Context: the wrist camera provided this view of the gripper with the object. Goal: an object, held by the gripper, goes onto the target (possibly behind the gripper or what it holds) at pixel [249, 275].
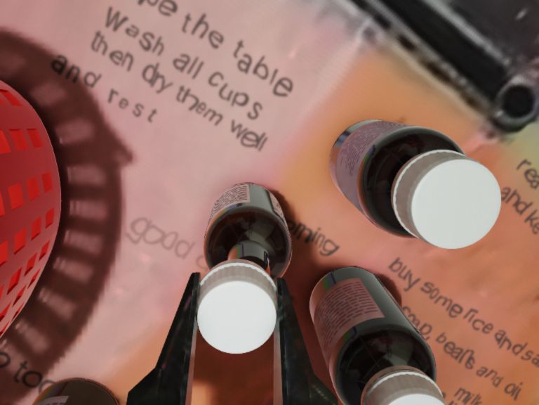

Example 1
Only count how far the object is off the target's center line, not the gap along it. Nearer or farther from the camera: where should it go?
farther
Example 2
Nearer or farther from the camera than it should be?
nearer
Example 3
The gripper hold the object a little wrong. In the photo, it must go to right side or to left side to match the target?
Right side
